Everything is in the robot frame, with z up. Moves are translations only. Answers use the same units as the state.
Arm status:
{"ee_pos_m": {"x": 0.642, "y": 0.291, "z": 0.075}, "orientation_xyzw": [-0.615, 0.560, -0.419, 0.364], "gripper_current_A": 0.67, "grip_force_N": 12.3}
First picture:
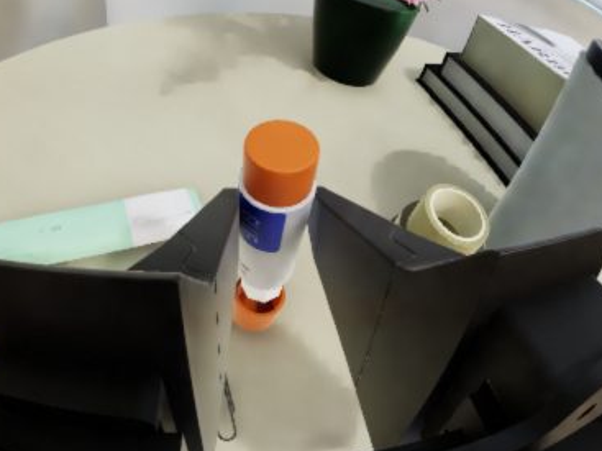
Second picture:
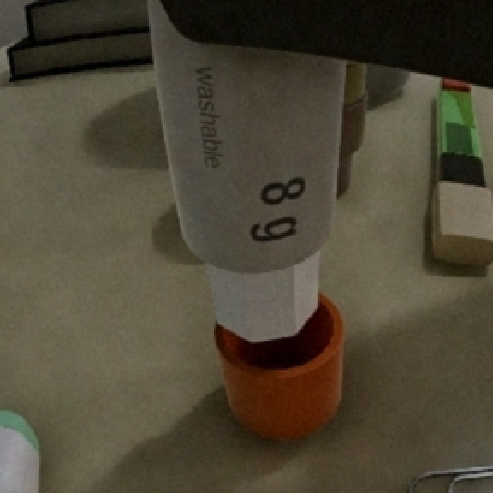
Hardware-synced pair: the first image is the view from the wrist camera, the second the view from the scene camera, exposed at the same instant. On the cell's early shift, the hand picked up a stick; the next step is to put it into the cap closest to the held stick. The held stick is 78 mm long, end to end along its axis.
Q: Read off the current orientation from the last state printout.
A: [-0.615, 0.560, -0.419, 0.364]
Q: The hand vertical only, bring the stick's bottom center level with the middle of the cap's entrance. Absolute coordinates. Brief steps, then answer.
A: Now at {"x": 0.642, "y": 0.291, "z": 0.075}
Move by {"x": 0.000, "y": 0.000, "z": -0.006}
x: 0.642 + 0.000 = 0.642
y: 0.291 + 0.000 = 0.291
z: 0.075 - 0.006 = 0.069
Answer: {"x": 0.642, "y": 0.291, "z": 0.069}
